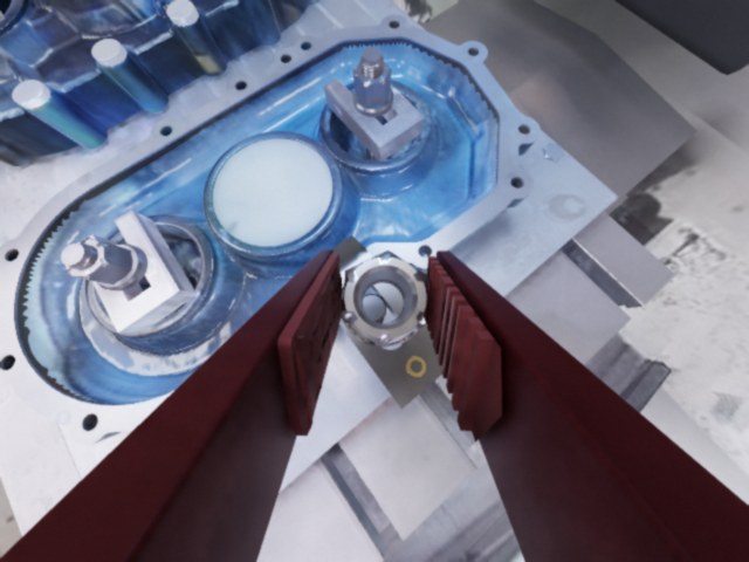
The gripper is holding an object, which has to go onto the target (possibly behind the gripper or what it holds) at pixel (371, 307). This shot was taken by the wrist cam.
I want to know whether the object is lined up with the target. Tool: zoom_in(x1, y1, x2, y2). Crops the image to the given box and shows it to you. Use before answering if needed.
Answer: zoom_in(300, 230, 440, 370)
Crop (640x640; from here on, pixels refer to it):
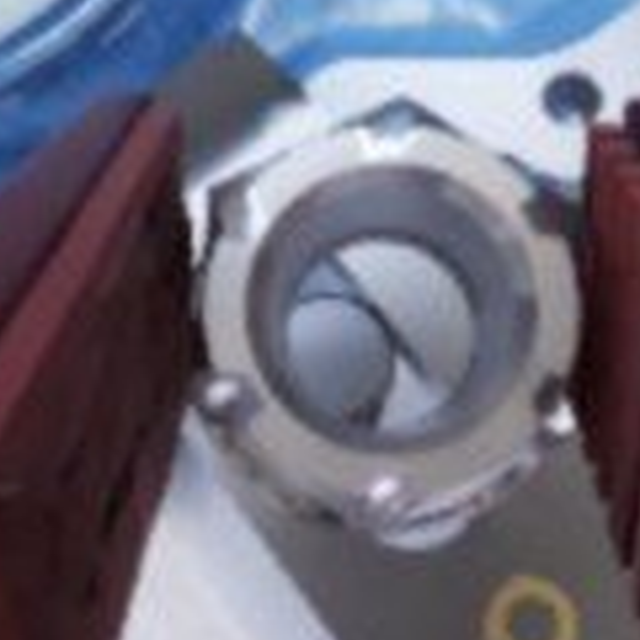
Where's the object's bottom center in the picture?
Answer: x=379, y=334
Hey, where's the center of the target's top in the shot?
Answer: x=329, y=356
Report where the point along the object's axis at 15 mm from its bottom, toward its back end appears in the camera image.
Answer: x=385, y=319
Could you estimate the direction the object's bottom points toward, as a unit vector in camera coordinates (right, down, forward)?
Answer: [0.01, 0.16, 0.99]
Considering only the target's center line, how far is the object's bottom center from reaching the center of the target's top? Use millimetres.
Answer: Unclear from nearly end-on: about 23 to 36 mm. A side view would settle it.
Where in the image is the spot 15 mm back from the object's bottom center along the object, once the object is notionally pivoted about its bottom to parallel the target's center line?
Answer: x=384, y=305
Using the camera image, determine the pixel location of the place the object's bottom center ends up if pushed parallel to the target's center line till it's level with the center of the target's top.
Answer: x=374, y=366
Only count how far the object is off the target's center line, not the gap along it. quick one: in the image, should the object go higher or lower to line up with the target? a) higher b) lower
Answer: a
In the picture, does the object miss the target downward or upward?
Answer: It misses downward in the picture.
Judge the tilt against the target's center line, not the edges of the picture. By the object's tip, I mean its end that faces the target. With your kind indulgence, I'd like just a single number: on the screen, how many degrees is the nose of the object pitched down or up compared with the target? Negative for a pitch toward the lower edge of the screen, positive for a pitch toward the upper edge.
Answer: +4°
